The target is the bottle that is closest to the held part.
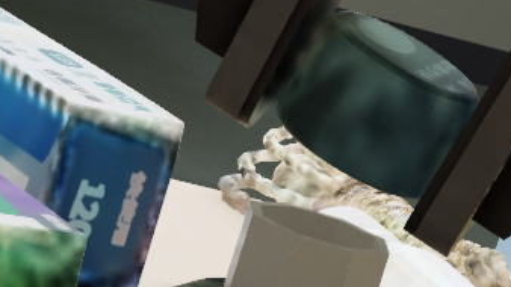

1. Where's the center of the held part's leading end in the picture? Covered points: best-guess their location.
[349, 153]
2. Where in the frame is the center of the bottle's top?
[319, 226]
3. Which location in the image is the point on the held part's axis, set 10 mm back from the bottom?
[387, 88]
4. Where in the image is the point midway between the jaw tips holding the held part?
[369, 115]
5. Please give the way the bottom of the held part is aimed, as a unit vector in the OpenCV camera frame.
[-0.49, 0.84, 0.22]
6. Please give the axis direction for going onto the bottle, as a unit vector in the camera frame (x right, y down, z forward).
[-0.30, 0.94, 0.16]
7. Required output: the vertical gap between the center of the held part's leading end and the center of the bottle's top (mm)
9.3
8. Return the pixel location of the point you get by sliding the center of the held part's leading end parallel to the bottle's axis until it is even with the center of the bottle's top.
[328, 219]
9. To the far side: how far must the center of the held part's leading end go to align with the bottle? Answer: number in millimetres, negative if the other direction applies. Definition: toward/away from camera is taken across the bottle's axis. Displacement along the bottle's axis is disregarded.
-6.5
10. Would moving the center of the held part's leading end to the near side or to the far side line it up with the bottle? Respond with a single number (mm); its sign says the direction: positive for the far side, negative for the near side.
-6.5
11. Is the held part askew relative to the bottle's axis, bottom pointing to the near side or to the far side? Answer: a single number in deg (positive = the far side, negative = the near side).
+4
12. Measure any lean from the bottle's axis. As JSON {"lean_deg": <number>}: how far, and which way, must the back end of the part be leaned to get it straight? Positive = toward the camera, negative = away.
{"lean_deg": -4}
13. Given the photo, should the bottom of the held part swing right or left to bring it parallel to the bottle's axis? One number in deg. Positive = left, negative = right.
-12
